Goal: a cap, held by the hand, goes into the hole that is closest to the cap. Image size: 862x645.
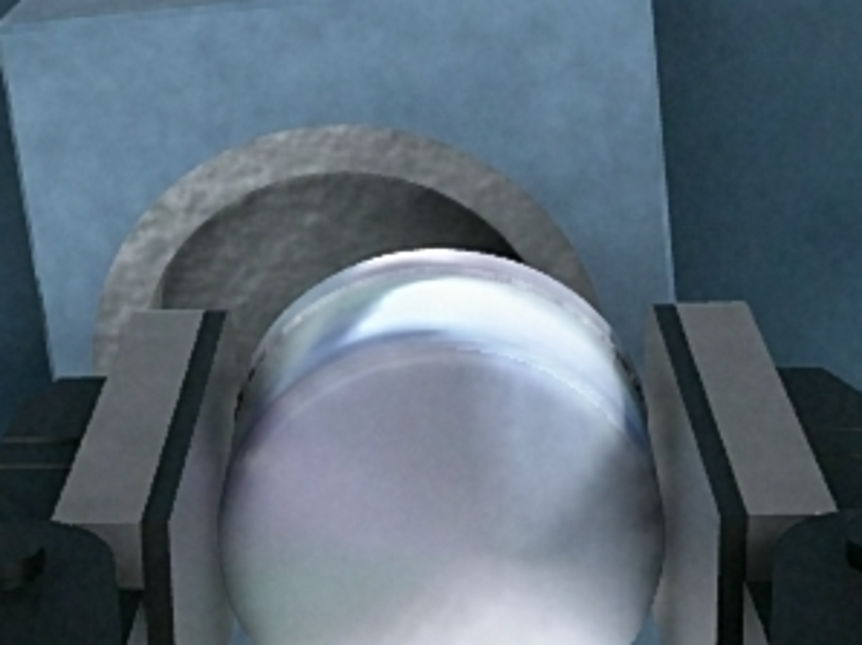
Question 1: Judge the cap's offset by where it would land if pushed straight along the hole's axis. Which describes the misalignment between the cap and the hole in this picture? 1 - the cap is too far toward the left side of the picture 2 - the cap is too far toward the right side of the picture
2

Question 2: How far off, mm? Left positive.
-8 mm

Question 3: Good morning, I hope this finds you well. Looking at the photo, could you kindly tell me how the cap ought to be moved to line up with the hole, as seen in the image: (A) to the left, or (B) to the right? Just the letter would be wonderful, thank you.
A

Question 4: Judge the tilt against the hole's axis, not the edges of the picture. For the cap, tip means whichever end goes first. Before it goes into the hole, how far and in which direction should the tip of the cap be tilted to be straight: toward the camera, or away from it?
2° away from the camera

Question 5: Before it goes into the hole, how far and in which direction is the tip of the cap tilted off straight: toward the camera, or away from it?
2° toward the camera

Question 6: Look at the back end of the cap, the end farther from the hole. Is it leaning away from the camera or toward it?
Away

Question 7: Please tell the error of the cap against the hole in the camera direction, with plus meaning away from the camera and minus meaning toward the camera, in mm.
-5 mm
